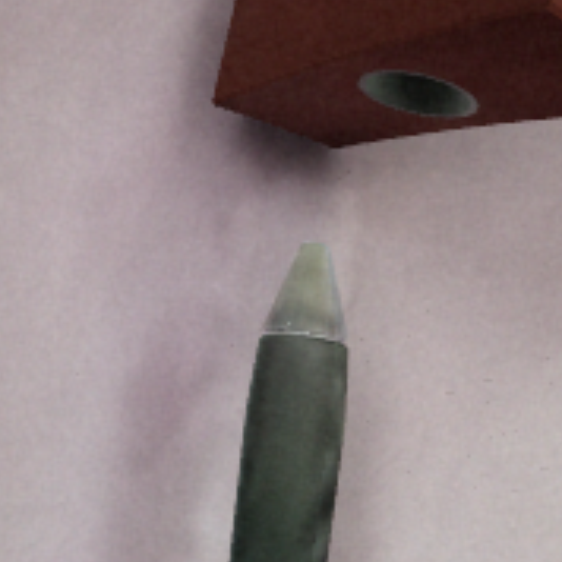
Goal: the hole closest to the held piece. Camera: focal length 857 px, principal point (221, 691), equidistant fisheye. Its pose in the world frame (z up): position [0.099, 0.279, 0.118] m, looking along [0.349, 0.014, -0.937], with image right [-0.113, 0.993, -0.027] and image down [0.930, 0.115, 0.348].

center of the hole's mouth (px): (418, 95)
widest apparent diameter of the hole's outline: 107 px
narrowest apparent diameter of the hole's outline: 36 px
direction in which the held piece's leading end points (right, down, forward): [0.10, -0.94, -0.33]
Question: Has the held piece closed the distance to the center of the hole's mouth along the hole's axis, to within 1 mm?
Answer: no
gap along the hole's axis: 19.1 mm
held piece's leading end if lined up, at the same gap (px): (385, 259)
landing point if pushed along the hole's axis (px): (348, 79)
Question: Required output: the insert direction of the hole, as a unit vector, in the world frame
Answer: [-1.00, 0.08, 0.00]
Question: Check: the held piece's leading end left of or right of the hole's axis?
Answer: left
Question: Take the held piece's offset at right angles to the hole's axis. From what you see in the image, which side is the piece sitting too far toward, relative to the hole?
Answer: The left
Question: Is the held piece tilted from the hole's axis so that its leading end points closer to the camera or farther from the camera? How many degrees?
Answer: 1° farther
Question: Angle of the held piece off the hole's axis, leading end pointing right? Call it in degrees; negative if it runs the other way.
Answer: -5
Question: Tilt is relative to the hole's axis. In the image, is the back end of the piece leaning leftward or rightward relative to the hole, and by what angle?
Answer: Rightward, 5°
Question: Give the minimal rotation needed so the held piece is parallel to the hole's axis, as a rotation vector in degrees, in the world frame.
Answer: [0, 1, -5]
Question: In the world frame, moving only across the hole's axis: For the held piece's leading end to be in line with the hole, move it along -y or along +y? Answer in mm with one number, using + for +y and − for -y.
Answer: +7.3
